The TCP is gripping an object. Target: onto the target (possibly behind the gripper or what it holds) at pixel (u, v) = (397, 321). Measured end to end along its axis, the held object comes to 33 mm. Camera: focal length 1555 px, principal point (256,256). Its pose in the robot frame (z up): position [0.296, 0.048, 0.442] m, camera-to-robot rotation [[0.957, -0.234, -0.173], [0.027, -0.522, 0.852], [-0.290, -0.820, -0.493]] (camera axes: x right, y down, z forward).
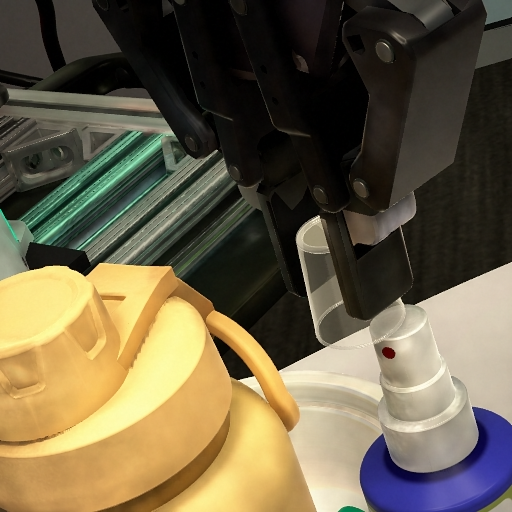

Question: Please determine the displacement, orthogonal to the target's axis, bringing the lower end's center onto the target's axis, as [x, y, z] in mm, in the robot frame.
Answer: [10.8, -1.9, 0.0]
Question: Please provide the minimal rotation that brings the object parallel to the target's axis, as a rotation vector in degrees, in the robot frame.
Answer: [0, 0, 0]
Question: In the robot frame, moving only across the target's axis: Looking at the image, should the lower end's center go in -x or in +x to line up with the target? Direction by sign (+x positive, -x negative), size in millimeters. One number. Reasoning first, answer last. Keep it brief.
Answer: Move right ≈ 10.5 mm, along [0.99, 0.13, 0.00]
Move away from the camera ≈ -3.3 mm, along [-0.13, 0.99, 0.00]
x: 10.5 × 0.99 + -3.3 × -0.13 = 10.8 mm
Final answer: 10.8
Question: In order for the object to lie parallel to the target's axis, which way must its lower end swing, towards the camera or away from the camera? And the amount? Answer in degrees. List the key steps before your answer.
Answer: If it were straight, the object would be seen about 57° from end-on
It's seen about 57° from end-on
Its top leans 57 - 57 = 0°
Final answer: 0 deg
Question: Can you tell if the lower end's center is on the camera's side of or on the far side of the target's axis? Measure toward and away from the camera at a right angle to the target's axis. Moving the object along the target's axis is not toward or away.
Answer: Far side
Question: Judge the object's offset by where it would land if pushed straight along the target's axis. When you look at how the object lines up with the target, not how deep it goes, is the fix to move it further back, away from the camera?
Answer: No
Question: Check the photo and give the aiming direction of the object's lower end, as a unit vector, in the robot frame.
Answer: [0.00, 0.00, -1.00]
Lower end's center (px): (360,321)
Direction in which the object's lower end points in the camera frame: [0.29, 0.82, 0.49]
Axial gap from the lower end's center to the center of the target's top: 1.4 mm
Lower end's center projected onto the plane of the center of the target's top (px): (361,325)
